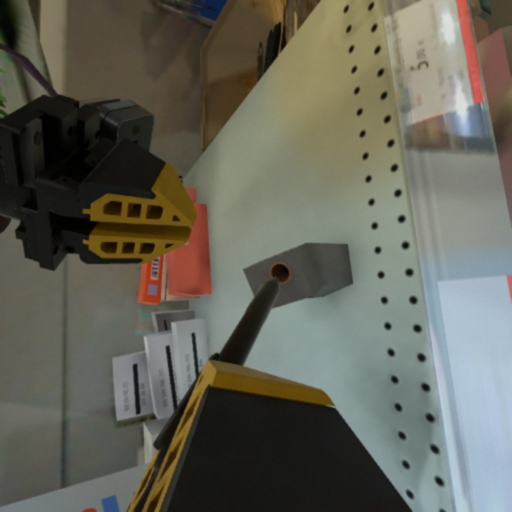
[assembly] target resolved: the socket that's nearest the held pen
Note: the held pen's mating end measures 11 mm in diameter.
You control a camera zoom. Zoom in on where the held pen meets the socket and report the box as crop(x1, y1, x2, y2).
crop(230, 240, 330, 340)
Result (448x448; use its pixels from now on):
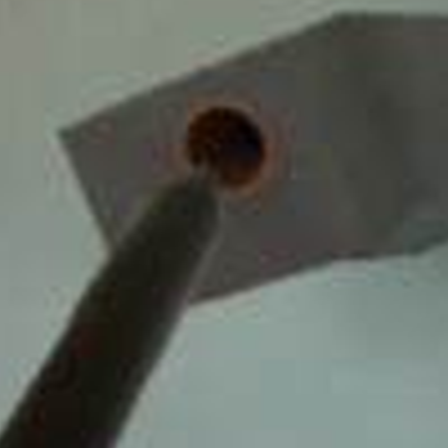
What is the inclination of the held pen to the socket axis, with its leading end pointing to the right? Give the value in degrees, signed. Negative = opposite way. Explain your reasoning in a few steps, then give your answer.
Leading end at (206, 174)
50 mm back along its center line: (110, 343)
If it were straight, that would be at (31, 291)
The difference has a component of 76.1 px to the right
At about 8.16 px/mm, that's 76.1 / 8.16 = 9.3 mm
Its tail end leans asin(9.3 / 50) = 11° that way, so its leading end points to the left
Answer: -11
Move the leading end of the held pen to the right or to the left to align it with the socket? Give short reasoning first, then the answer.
Leading end at (206, 174), socket at (224, 148)
Gap along the axis ≈ 17.7 mm
Pushed straight in, it lands at (252, 144)
Its miss has a component of 27.2 px to the right
Scale that way ≈ 6.15 px/mm
Offset = 27.2 / 6.15 = 4.4 mm
Answer: Left
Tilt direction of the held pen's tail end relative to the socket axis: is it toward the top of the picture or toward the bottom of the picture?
Down
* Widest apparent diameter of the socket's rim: 87 px
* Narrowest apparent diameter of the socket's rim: 76 px
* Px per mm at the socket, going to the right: 6.1
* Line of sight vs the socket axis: 27°
